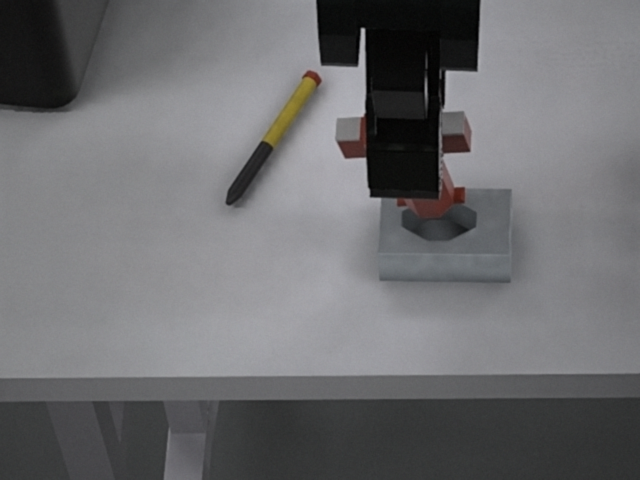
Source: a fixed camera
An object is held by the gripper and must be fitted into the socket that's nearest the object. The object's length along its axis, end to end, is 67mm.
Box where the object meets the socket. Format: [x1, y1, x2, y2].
[360, 130, 530, 300]
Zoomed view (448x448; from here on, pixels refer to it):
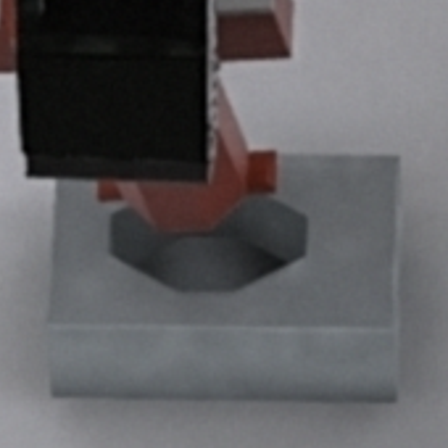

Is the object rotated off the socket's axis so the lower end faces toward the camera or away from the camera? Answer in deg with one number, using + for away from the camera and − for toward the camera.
11

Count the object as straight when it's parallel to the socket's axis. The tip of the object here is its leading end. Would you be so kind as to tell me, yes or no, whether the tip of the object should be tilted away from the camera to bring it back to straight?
No

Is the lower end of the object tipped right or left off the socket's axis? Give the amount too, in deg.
10° right

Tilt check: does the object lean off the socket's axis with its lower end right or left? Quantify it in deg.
10° right

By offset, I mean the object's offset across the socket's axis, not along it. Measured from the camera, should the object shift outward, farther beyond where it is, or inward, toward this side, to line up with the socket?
Inward

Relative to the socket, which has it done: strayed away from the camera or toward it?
away

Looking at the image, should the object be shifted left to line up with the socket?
No

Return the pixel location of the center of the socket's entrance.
[207, 235]

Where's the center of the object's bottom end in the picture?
[190, 181]

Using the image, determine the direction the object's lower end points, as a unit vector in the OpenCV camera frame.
[0.24, 0.42, 0.87]

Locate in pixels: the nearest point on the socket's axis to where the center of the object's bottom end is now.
[205, 193]
